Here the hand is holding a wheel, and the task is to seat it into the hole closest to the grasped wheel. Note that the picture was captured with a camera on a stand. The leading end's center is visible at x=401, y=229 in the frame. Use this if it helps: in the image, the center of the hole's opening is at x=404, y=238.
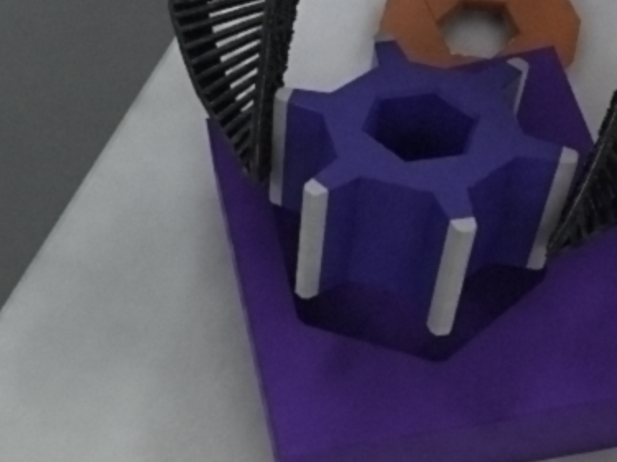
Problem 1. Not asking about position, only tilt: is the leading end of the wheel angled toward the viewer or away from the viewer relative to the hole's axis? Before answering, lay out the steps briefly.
If it were straight, the wheel would be seen about 30° from end-on
It's seen about 44° from end-on
Its top leans 44 - 30 = 14° away from the viewer, so its leading end points toward the viewer
So: toward

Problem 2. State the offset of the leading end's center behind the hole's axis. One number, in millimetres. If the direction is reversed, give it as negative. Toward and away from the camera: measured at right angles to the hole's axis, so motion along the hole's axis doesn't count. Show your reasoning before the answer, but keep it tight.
Leading end at x=401, y=229, hole at x=404, y=238
Gap along the axis ≈ 14.3 mm
Pushed straight in, it lands at x=398, y=255
Its miss has a component of 17.5 px toward the viewer
Scale that way ≈ 3.2 px/mm
Offset = 17.5 / 3.2 = 5.5 mm
So: -5.5

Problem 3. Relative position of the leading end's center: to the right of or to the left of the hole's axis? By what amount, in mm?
left, 1.0 mm

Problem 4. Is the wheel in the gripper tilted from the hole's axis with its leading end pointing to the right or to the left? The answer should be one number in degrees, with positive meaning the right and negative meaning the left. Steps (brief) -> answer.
Leading end at x=401, y=229
30 mm back along its center line: x=416, y=144
If it were straight, that would be at x=409, y=166
The difference has a component of 5.1 px to the right
At about 4.31 px/mm, that's 5.1 / 4.31 = 1.2 mm
Its top leans asin(1.2 / 30) = 2° that way, so its leading end points to the left
So: -2
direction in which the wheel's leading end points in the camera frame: [0.08, 0.65, 0.75]
